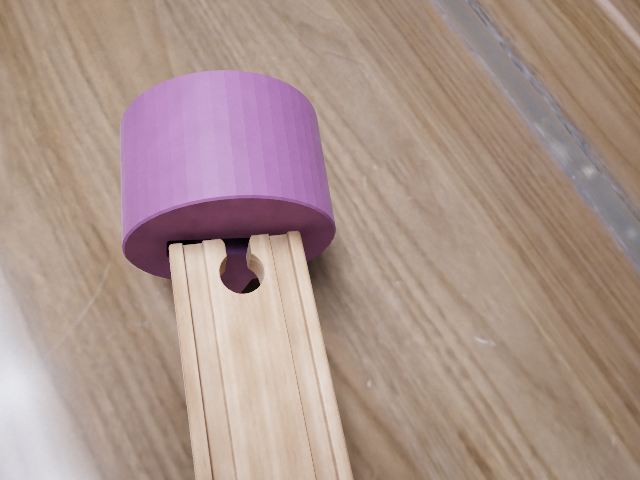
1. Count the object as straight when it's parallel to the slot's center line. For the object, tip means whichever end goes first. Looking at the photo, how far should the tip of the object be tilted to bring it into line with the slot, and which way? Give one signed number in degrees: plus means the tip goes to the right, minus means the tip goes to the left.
4°
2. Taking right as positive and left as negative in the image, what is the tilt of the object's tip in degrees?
-4°
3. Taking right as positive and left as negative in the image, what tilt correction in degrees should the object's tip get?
4°
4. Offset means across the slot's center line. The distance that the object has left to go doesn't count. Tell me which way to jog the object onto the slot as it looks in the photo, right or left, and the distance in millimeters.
Left, 0.8 millimeters
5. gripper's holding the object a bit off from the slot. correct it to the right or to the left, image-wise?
to the left
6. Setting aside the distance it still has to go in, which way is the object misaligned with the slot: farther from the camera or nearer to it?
Nearer
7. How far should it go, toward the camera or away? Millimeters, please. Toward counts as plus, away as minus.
-5.2 mm
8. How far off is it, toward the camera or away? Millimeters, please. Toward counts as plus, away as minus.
+5.2 mm
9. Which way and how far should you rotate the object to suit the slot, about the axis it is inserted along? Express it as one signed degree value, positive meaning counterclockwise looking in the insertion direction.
-2°
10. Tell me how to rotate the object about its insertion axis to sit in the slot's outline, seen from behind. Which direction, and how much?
Clockwise, 2 degrees
